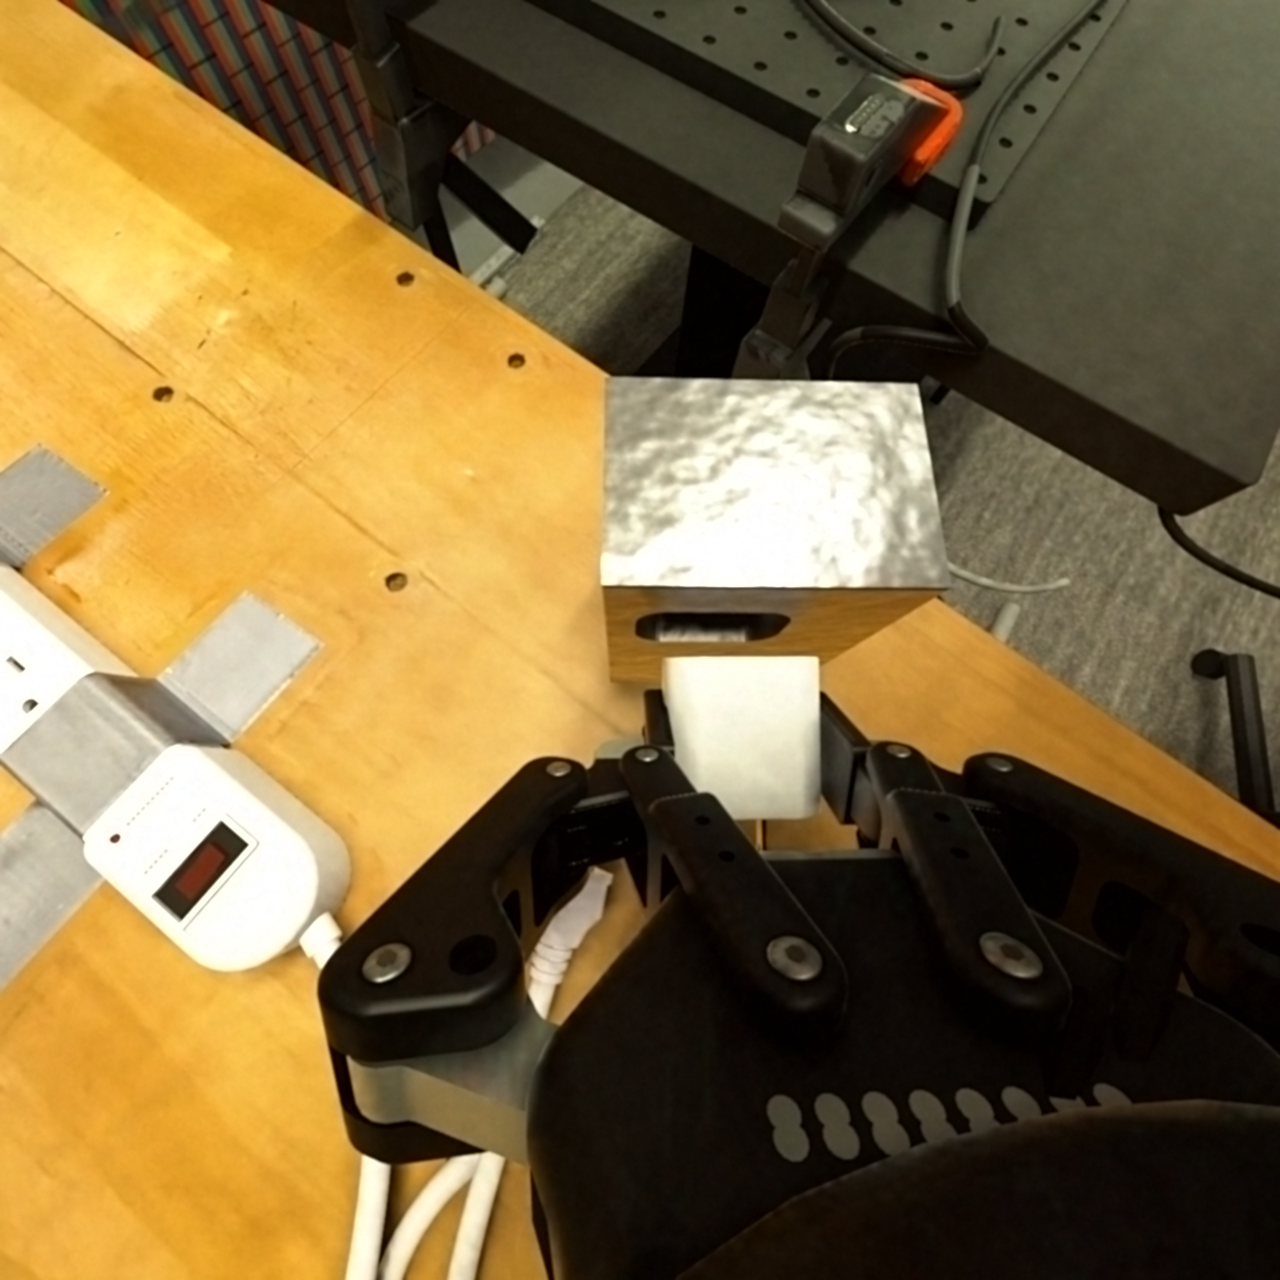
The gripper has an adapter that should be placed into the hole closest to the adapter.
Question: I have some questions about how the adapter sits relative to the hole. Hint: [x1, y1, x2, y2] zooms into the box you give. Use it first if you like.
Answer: [570, 500, 980, 910]
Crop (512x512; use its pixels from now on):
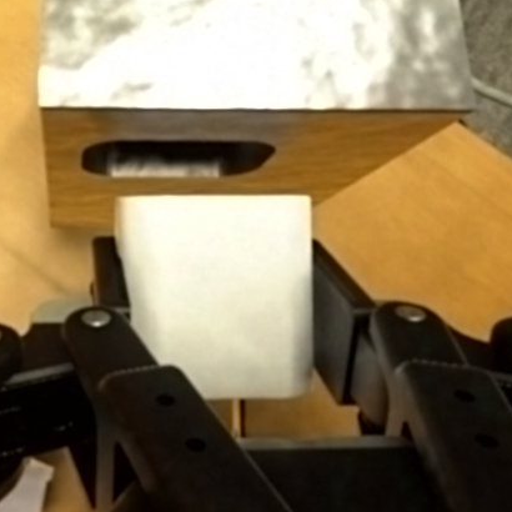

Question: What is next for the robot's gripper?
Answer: Swing the adapter's back end 2.1° right and 13.1° toward the camera, pivoting on its leading end. Shift the adapter 7 mm left. Then push it straight in.

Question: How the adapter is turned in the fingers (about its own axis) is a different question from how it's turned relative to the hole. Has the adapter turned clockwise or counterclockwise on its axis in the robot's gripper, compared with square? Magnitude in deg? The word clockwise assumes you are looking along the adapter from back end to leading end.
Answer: 1.4° counterclockwise

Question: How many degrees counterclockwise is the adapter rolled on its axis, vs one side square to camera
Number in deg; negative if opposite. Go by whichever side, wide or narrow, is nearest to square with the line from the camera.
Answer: -10.7

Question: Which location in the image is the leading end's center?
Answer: (208, 196)

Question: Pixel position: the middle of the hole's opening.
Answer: (174, 160)

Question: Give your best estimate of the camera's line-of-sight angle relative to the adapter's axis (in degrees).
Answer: 89.8

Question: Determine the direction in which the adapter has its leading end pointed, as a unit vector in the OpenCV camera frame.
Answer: [0.00, -1.00, 0.04]

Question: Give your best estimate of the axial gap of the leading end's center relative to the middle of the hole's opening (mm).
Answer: 9

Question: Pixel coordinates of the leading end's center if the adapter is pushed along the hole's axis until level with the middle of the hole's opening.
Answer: (206, 158)
